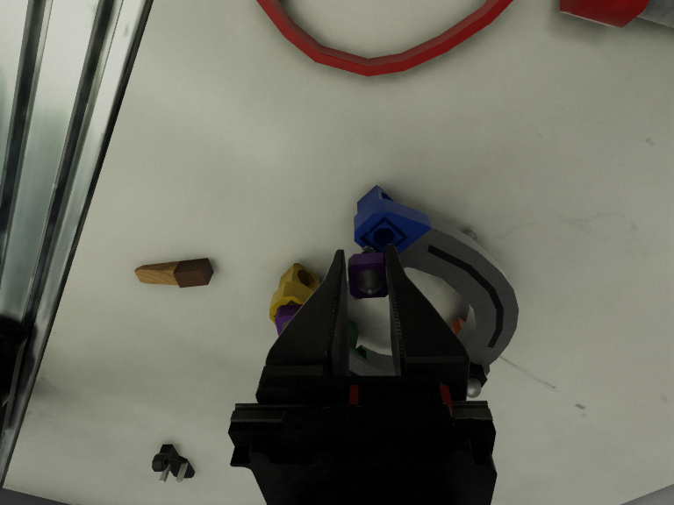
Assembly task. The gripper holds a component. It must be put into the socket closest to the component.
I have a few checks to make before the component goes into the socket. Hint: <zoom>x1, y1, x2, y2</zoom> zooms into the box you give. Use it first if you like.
<zoom>310, 190, 410, 290</zoom>
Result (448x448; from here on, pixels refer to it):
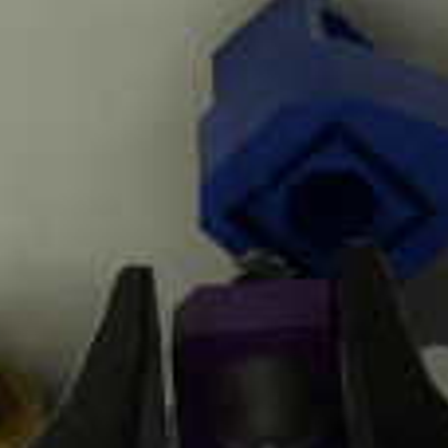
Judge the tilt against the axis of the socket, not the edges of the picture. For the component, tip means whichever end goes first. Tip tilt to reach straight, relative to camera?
5° toward the camera.
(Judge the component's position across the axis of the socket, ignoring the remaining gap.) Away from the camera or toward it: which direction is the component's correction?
Toward the camera.
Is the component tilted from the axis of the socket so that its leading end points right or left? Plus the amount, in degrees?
right, 1°
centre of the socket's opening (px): (332, 213)
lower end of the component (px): (259, 262)
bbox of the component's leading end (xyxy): [236, 242, 283, 283]
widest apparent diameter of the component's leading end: 48 px
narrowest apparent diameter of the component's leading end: 41 px
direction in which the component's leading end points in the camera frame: [0.04, -0.49, 0.87]
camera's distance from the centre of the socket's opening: 21.8 cm
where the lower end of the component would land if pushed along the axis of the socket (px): (259, 255)
